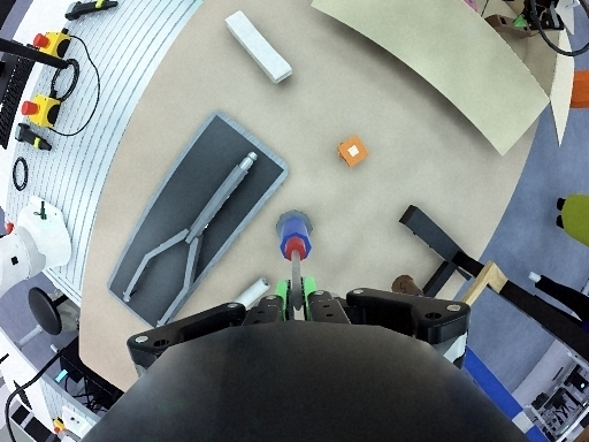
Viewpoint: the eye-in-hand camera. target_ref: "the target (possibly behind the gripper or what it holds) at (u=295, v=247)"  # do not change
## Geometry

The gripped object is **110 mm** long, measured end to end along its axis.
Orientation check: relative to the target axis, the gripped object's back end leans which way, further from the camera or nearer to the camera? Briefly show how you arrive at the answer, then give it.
If it were straight, the gripped object would be seen about 18° from end-on
It's seen about 20° from end-on
Its back end leans 20 - 18 = 2° further from the camera, so its leading end points nearer to the camera
So: further
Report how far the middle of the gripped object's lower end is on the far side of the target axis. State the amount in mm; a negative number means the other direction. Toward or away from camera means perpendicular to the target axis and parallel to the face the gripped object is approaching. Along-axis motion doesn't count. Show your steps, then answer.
Leading end at [295, 245], target at [295, 247]
Gap along the axis ≈ 5.0 mm
Pushed straight in, it lands at [295, 243]
Its miss has a component of 3.9 px nearer to the camera
Scale that way ≈ 0.94 px/mm
Offset = 3.9 / 0.94 = 4.1 mm
So: -4.1
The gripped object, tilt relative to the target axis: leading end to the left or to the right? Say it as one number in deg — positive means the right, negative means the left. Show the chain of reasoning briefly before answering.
Leading end at [295, 245]
50 mm back along its center line: [296, 266]
If it were straight, that would be at [296, 264]
The difference has a component of 0.8 px to the left
At about 1.24 px/mm, that's 0.8 / 1.24 = 0.6 mm
Its back end leans asin(0.6 / 50) = 1° that way, so its leading end points to the right
So: 1
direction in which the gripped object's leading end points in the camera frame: [-0.01, -0.26, 0.97]
